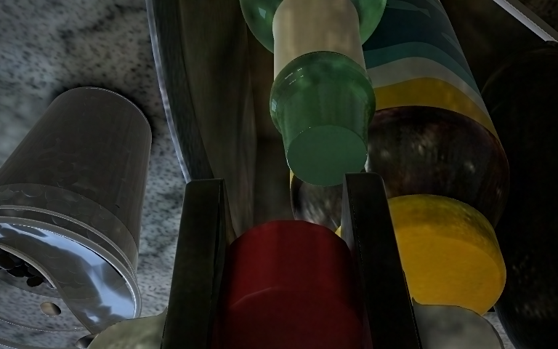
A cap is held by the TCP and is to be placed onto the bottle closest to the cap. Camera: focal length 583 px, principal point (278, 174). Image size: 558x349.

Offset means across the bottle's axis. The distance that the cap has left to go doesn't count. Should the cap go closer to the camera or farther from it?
Farther
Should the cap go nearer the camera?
No
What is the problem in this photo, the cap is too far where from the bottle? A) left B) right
A
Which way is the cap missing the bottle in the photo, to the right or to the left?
It's missing it to the left.
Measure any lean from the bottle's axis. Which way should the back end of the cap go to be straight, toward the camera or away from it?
Away from the camera, by 4°.
